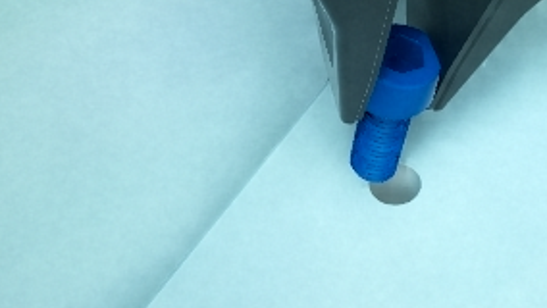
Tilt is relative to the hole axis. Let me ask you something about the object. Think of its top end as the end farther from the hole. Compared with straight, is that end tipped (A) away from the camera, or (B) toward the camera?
B

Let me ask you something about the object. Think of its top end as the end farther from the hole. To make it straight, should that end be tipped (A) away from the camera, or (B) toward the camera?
A

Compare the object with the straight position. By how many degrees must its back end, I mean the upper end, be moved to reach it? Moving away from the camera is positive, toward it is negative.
+2°

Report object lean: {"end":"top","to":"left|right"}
{"end":"top","to":"right"}

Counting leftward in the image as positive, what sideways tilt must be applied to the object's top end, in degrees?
8°

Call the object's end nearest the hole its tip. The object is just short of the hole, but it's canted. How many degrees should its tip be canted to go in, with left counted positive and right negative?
-8°

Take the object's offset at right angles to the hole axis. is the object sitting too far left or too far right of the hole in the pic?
too far left

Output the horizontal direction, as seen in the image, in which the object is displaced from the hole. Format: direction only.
left

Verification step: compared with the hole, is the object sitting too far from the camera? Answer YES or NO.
YES

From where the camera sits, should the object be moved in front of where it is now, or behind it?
in front
